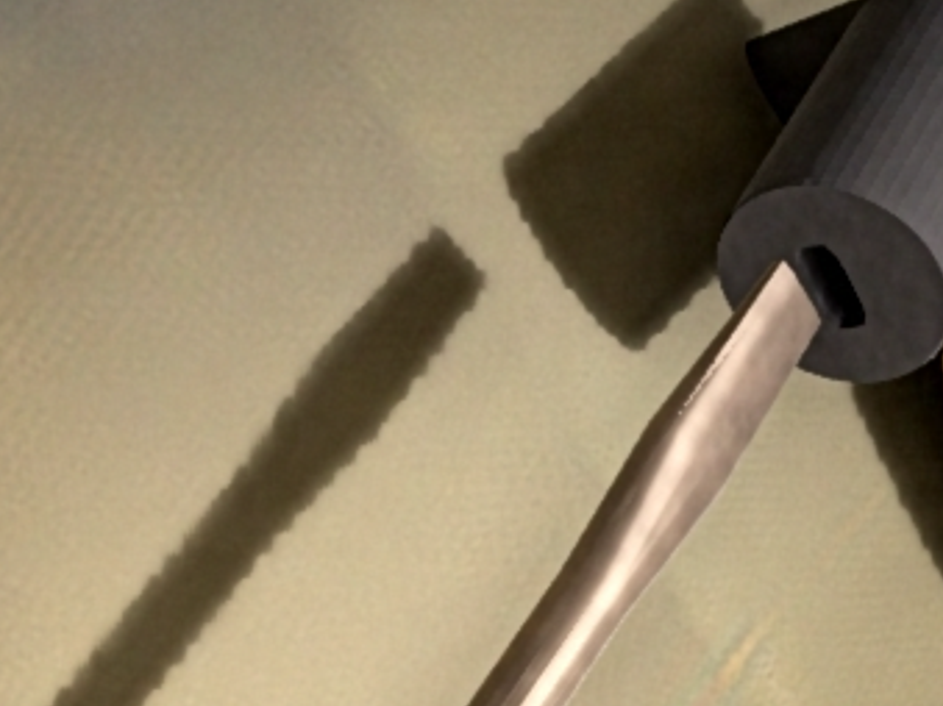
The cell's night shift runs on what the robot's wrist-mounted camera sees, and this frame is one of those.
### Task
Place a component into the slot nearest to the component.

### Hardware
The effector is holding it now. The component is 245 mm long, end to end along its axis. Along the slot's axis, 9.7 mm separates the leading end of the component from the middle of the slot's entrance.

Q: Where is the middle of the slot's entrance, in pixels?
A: (831, 287)
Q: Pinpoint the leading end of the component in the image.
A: (797, 292)
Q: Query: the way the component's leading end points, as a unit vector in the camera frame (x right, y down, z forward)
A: [0.55, -0.77, 0.33]
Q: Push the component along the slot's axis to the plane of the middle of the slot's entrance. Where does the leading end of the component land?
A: (841, 218)
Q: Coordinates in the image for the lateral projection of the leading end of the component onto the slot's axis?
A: (788, 361)
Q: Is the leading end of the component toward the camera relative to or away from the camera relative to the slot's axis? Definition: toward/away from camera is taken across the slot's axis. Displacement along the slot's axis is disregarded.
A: Toward
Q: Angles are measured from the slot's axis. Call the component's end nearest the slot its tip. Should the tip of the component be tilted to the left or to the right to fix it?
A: The tip should be tilted to the left.
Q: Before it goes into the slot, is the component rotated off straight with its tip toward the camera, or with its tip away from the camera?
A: It's rotated with its tip toward the camera.
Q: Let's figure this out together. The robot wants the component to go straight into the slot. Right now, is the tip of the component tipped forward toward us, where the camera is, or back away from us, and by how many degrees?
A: Forward toward us, 11 degrees.
